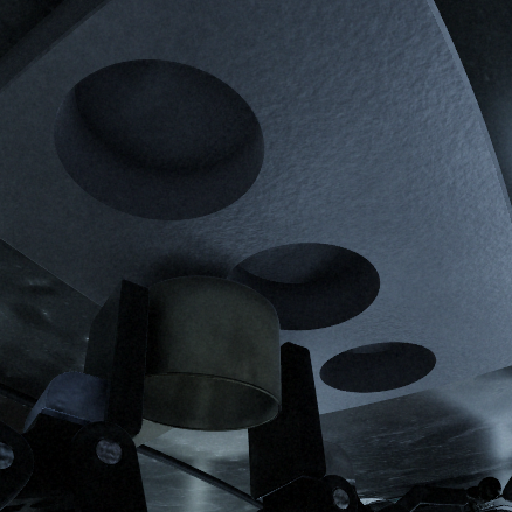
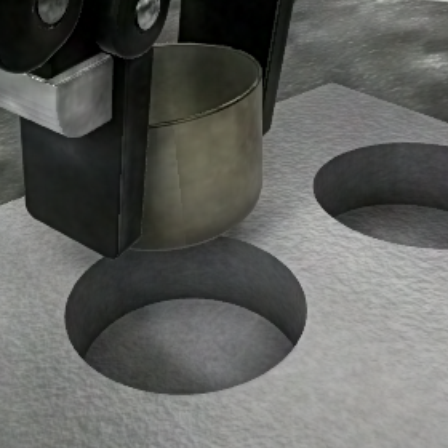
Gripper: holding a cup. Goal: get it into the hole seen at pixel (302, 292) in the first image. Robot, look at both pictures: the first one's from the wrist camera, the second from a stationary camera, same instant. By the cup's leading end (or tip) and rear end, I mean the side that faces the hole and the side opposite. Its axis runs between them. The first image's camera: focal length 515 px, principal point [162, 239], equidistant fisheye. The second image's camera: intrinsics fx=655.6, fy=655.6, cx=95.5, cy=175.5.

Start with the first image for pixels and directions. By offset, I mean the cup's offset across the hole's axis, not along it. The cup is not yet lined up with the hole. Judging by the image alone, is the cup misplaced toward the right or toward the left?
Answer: Toward the left

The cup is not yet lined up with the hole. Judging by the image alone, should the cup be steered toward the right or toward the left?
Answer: Toward the right

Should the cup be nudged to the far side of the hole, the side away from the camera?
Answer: No
